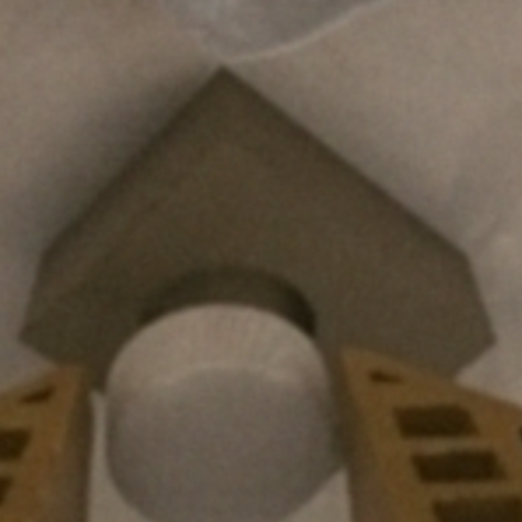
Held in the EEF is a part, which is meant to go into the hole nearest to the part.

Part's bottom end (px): (217, 393)
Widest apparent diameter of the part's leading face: 220 px
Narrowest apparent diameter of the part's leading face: 169 px
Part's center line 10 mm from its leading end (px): (220, 440)
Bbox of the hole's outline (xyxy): [134, 264, 320, 412]
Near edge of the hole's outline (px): (228, 264)
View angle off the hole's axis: 40.3°
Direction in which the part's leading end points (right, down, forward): [-0.06, -0.41, 0.91]
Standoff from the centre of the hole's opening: 31 mm
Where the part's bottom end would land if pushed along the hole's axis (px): (219, 274)
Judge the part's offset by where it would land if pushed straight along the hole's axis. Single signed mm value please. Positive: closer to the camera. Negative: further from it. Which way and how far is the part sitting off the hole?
16
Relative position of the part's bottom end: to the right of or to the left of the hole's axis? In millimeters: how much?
2 mm left
